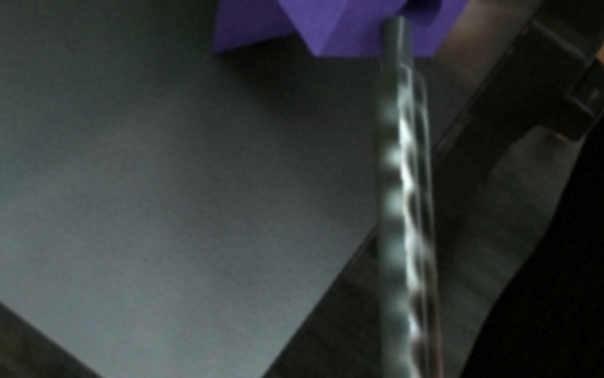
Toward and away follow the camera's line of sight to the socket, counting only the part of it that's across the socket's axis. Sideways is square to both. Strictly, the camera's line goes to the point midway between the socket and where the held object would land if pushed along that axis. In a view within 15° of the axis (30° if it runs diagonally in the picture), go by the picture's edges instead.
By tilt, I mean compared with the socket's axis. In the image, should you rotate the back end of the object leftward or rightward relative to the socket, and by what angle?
Rightward, 26°

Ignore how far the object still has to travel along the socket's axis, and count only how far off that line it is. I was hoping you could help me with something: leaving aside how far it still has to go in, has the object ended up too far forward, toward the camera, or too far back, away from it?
forward

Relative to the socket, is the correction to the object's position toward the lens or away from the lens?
Away from the lens

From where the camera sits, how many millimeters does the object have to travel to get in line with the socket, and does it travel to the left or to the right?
4.2 mm, to the right

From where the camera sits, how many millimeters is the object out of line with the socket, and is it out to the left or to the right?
4.2 mm, to the left
